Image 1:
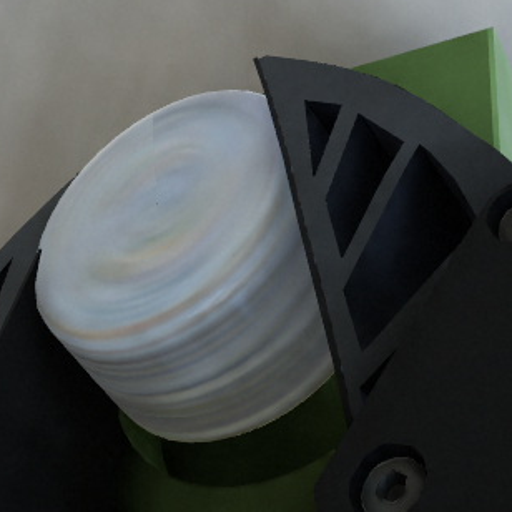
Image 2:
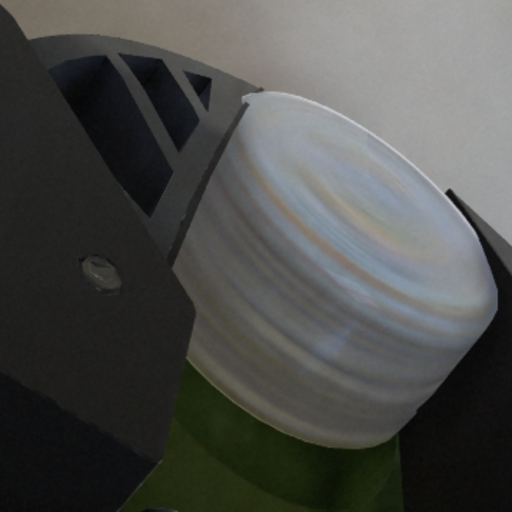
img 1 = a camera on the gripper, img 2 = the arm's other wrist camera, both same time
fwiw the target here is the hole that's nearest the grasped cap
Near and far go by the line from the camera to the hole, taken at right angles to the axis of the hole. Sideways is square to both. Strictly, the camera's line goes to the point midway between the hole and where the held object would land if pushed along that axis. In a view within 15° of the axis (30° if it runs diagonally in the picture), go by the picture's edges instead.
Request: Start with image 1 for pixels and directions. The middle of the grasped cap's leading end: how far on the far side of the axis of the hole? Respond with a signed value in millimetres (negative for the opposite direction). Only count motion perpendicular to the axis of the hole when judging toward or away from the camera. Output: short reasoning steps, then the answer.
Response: Image 1: leading end at (245, 301), hole at (263, 328)
Image 2: leading end at (272, 309), hole at (258, 339)
Let g be the gap along the axis, d the offset away from image 1's camera, and s the offset to the right in image 1
s ≈ 0.2 mm
In image 1 it looks 4.1 mm out along the axis: 0.71 g + 0.71 d = 4.1
In image 2 it looks -1.5 mm across the axis (down is positive): -0.69 d + 0.73 s = -1.5
Solving: g = 3.4 mm, d = 2.4 mm
Final answer: +2.4
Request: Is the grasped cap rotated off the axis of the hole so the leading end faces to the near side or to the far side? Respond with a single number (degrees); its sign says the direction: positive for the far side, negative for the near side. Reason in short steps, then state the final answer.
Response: Leading end at (245, 301)
20 mm back along its center line: (160, 207)
If it were straight, that would be at (171, 204)
The difference has a component of 4.9 px to the far side
At about 5.1 px/mm, that's 4.9 / 5.1 = 1.0 mm
Its back end leans asin(1.0 / 20) = 3° that way, so its leading end points to the near side
Final answer: -3
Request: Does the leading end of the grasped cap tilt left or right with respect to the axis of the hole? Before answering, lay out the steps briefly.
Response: Leading end at (245, 301)
20 mm back along its center line: (160, 207)
If it were straight, that would be at (171, 204)
The difference has a component of 10.5 px left
At about 8.37 px/mm, that's 10.5 / 8.37 = 1.3 mm
Its back end leans asin(1.3 / 20) = 4° that way, so its leading end points right
Final answer: Right
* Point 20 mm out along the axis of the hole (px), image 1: (190, 233)
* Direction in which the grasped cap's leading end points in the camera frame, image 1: [0.52, 0.65, 0.55]
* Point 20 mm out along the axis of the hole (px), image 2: (363, 237)
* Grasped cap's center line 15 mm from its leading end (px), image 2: (341, 226)
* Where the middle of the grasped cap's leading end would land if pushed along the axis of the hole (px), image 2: (256, 325)
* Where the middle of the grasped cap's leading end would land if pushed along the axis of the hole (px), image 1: (257, 316)
